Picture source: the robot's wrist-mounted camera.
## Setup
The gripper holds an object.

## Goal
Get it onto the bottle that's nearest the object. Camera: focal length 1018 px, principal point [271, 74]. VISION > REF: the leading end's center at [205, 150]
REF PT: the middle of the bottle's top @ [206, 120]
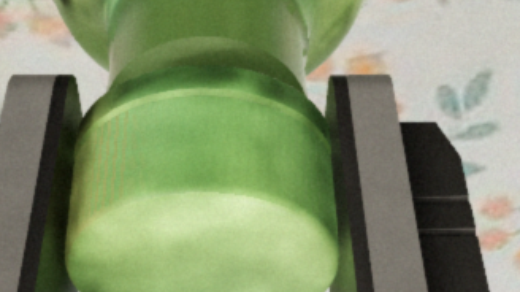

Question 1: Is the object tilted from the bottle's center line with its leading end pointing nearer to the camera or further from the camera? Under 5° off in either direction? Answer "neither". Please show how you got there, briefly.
If it were straight, the object would be seen about 42° from end-on
It's seen about 52° from end-on
Its rear end leans 52 - 42 = 10° further from the camera, so its leading end points nearer to the camera
Answer: Nearer
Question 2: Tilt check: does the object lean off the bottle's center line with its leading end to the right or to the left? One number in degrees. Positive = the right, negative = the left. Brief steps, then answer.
Leading end at [205, 150]
10 mm back along its center line: [204, 220]
If it were straight, that would be at [203, 209]
The difference has a component of 1.2 px to the right
At about 8.96 px/mm, that's 1.2 / 8.96 = 0.1 mm
Its rear end leans asin(0.1 / 10) = 1° that way, so its leading end points to the left
Answer: -1
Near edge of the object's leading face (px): [208, 63]
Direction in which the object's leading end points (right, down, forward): [-0.03, -0.74, 0.67]
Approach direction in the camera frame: [-0.03, -0.61, 0.79]
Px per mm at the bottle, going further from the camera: 6.3
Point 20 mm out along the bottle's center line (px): [203, 240]
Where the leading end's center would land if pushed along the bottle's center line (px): [205, 122]
